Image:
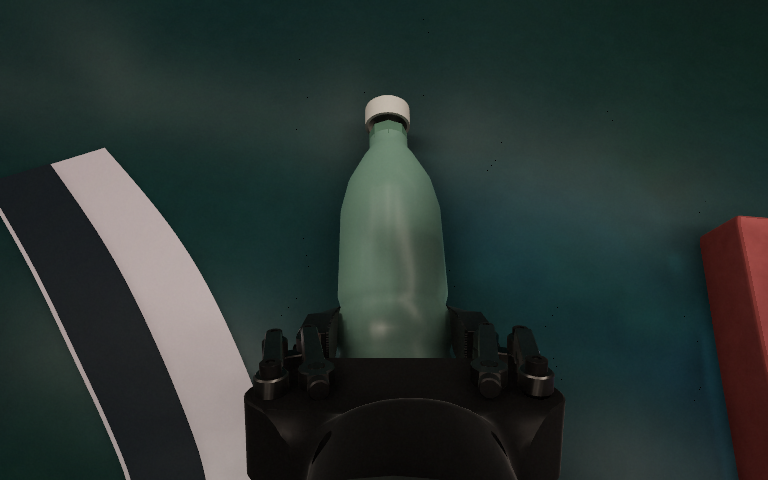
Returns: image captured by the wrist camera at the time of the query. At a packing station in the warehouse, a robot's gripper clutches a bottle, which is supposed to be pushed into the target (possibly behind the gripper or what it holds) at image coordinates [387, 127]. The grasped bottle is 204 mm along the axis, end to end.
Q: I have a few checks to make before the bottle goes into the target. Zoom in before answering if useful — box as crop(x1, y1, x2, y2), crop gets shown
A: crop(270, 110, 470, 310)
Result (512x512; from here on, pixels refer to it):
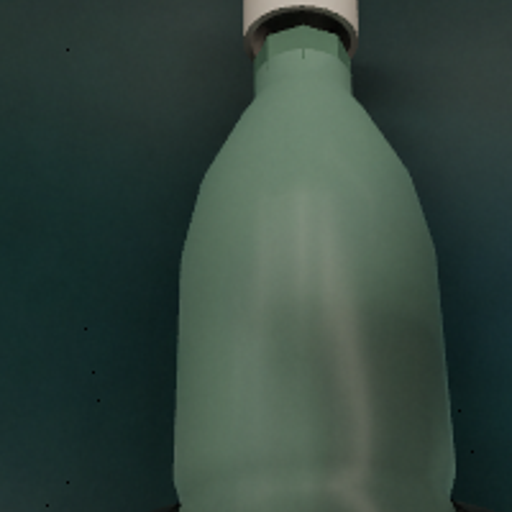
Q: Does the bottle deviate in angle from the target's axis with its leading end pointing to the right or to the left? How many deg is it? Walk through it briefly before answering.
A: Leading end at [302, 59]
50 mm back along its center line: [306, 217]
If it were straight, that would be at [304, 226]
The difference has a component of 2.4 px to the right
At about 4.1 px/mm, that's 2.4 / 4.1 = 0.6 mm
Its tail end leans asin(0.6 / 50) = 1° that way, so its leading end points to the left
So: left, 1°
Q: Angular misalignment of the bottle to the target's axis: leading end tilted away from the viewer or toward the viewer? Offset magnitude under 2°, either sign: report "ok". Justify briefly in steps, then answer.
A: If it were straight, the bottle would be seen about 53° from end-on
It's seen about 48° from end-on
Its tail end leans 53 - 48 = 5° toward the viewer, so its leading end points away from the viewer
So: away
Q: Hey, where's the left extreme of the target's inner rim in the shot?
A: [250, 44]
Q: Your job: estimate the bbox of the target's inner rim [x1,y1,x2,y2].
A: [251, 11, 350, 73]
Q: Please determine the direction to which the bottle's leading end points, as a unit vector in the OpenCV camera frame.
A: [-0.02, -0.89, 0.46]
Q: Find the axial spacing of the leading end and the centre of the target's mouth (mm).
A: 4.7 mm
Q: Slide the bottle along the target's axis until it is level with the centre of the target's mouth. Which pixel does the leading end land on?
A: [302, 44]
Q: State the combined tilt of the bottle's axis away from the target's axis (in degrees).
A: 5°
